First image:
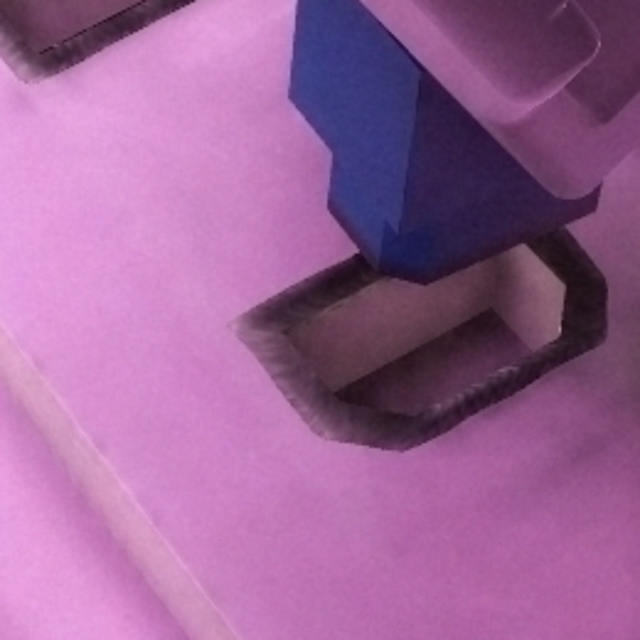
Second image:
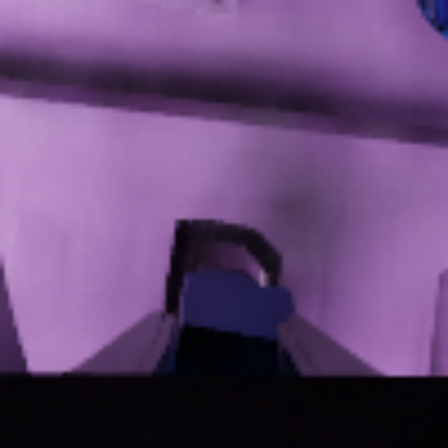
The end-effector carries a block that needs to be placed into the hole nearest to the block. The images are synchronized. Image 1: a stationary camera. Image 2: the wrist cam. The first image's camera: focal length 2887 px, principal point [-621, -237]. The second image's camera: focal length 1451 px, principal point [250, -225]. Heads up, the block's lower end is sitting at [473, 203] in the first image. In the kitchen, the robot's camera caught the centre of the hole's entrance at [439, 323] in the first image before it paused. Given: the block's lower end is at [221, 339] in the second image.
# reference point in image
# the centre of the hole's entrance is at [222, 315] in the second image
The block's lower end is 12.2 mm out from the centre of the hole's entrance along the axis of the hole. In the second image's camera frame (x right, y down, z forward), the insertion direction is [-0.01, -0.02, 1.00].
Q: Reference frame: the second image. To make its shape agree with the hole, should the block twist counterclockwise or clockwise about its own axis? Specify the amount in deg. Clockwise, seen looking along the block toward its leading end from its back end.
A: counterclockwise, 4°
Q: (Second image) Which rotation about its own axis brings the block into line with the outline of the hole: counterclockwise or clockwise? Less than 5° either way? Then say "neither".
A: neither
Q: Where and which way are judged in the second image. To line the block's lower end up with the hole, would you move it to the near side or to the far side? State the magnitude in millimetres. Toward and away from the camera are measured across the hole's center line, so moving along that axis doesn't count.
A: far side, 2.0 mm
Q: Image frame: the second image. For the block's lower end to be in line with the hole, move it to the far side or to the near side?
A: far side
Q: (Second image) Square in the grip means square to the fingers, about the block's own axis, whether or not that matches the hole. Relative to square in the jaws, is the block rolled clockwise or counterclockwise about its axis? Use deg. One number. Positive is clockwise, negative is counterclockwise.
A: 9
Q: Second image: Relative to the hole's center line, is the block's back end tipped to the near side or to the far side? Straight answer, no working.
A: near side
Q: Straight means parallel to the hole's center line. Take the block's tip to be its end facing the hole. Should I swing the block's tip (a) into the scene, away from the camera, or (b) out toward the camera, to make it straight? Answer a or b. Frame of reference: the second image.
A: b
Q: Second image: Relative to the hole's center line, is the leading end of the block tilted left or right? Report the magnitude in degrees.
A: left, 1°
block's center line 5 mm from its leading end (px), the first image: [481, 156]
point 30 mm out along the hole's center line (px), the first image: [467, 46]
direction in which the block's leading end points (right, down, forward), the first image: [0.16, 0.70, 0.70]
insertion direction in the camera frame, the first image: [0.20, 0.69, 0.70]
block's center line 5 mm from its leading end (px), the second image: [221, 355]
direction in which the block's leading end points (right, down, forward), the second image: [-0.02, 0.02, 1.00]
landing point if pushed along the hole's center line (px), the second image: [223, 299]
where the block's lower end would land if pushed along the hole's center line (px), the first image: [461, 308]
